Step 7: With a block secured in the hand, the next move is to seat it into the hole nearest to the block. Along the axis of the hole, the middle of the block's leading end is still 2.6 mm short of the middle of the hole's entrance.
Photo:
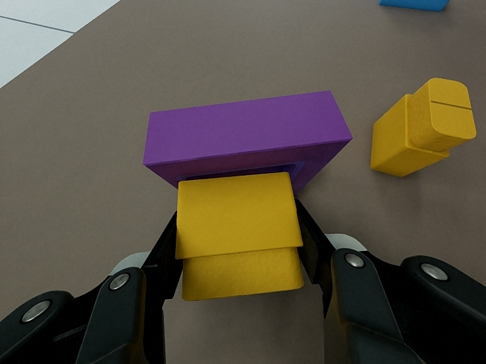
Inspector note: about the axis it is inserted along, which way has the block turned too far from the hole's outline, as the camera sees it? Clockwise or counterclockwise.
clockwise
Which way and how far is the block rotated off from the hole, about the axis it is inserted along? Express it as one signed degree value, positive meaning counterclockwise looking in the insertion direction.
-2.3°
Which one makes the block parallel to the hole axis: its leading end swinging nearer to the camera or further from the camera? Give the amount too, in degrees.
0.3° further
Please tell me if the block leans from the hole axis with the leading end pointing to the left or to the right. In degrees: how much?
1.3° right
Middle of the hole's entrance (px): (242, 181)
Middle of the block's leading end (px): (235, 185)
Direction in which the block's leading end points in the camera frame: [-0.10, -0.93, 0.36]
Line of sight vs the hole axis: 68.1°
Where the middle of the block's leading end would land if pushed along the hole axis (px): (235, 181)
